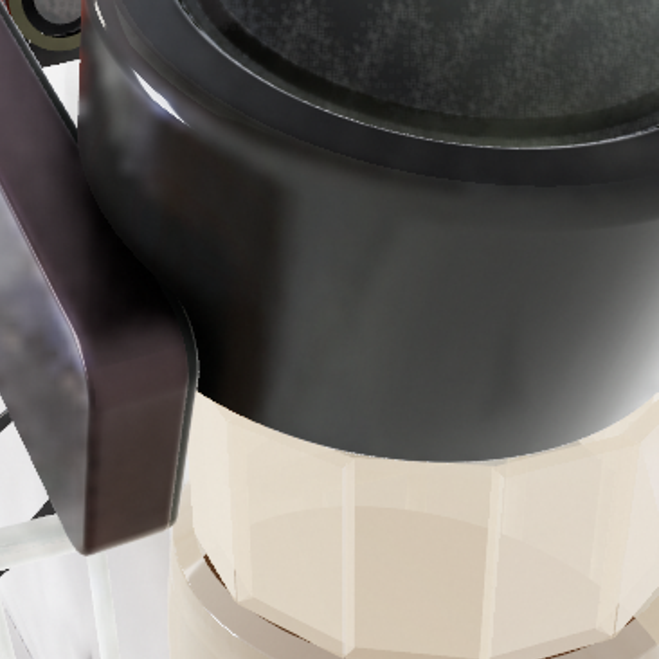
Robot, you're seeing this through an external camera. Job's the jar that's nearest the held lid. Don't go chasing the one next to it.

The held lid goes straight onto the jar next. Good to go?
Not yet. Swing the held lid's upper end 11.3 degrees left and 16.5 degrees away from the camera, pivoting on its lower end. Shift the held lid 3 mm right and 3 mm away from the camera. Then slide it straight on.
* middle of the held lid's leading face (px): (381, 219)
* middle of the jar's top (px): (427, 333)
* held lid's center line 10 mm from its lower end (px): (412, 105)
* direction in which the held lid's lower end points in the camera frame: [-0.03, 0.67, 0.75]
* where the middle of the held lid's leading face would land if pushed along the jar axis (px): (380, 351)
